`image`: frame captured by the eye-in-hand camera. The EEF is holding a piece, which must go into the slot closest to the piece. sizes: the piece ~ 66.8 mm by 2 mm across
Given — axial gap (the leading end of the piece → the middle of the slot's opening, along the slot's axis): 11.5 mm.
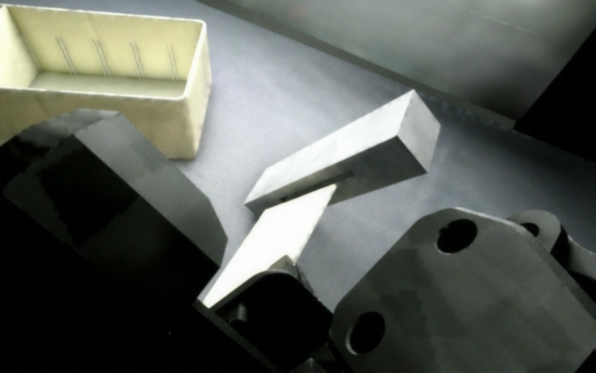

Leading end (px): [297, 199]
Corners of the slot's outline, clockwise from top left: [278, 199], [351, 169], [356, 174], [283, 203]
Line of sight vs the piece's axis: 53°
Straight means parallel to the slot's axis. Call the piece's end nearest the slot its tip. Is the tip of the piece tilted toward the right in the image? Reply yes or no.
yes
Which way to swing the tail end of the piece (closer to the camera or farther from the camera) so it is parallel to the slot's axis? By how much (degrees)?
Farther, 2°
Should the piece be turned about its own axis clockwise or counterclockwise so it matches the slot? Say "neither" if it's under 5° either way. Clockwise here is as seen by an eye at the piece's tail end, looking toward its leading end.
neither
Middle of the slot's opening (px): [313, 188]
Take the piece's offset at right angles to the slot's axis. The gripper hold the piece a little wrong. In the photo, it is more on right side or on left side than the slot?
Left side
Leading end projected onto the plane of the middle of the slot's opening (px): [304, 186]
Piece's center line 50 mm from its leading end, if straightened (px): [261, 265]
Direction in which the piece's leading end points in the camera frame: [0.42, -0.66, 0.62]
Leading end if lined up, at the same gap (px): [306, 201]
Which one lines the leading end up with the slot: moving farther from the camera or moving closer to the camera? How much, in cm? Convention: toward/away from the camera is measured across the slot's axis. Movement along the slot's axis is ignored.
Closer, 0.31 cm
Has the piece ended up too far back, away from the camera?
Yes
